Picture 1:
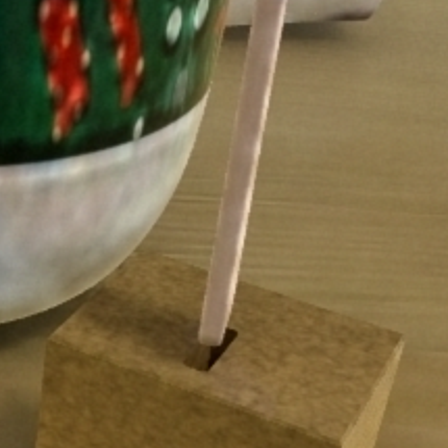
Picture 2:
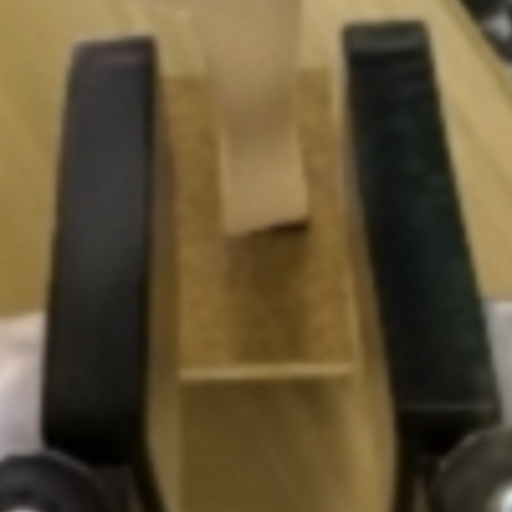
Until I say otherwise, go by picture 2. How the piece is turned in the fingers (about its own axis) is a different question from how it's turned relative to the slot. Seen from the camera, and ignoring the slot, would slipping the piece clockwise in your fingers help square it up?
Yes
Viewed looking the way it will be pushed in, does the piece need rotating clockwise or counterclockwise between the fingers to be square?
clockwise
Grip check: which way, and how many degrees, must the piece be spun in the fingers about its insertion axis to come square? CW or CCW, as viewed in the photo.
CW 13°
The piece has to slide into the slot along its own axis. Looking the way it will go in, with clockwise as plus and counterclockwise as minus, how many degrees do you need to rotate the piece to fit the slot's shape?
+13°
